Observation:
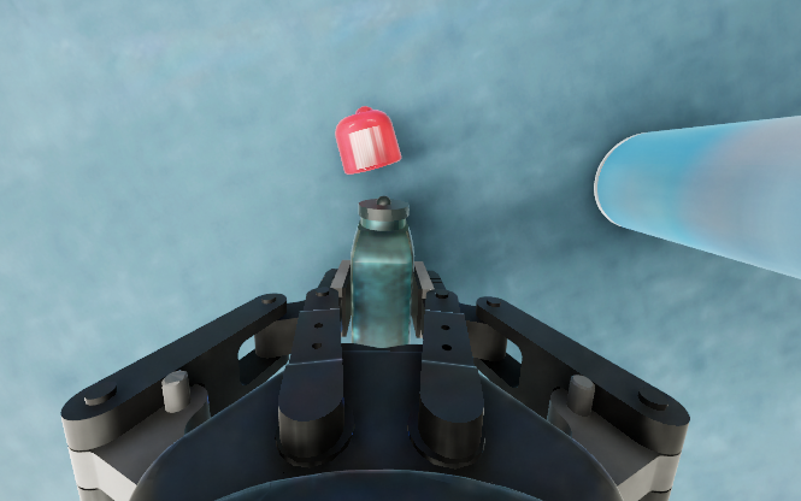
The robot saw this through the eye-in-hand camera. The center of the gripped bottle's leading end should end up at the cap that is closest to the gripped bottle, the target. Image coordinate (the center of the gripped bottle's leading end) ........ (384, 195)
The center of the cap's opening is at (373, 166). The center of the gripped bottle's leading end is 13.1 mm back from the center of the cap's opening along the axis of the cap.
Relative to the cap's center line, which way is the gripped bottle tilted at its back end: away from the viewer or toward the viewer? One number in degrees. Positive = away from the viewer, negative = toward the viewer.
2

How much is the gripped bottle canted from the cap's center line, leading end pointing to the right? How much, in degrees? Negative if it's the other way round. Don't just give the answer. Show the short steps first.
Leading end at (384, 195)
50 mm back along its center line: (381, 292)
If it were straight, that would be at (409, 290)
The difference has a component of 27.2 px to the left
At about 1.98 px/mm, that's 27.2 / 1.98 = 13.7 mm
Its back end leans asin(13.7 / 50) = 16° that way, so its leading end points to the right
Answer: 16
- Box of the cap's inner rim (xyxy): [349, 160, 397, 173]
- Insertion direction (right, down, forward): [-0.25, -0.94, -0.24]
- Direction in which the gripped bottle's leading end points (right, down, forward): [0.02, -0.96, -0.27]
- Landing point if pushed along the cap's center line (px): (376, 167)
